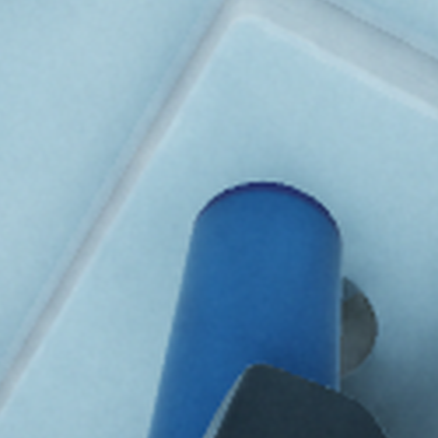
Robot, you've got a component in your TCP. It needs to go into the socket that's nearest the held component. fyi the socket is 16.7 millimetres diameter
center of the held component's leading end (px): [266, 242]
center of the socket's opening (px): [300, 327]
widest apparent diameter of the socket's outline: 150 px
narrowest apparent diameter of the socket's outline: 118 px
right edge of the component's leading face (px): [342, 250]
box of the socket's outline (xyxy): [225, 266, 375, 385]
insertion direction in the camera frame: [0.11, -0.46, 0.88]
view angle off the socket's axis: 39°
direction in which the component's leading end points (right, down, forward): [0.11, -0.47, 0.87]
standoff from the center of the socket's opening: 1.2 mm
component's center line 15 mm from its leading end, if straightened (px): [256, 334]
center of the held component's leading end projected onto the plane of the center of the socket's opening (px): [267, 236]
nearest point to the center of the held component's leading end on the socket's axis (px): [300, 334]

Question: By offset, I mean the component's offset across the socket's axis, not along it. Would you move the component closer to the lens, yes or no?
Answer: No

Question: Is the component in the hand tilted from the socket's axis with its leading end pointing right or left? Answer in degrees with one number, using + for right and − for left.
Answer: 0
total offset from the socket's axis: 12.6 mm
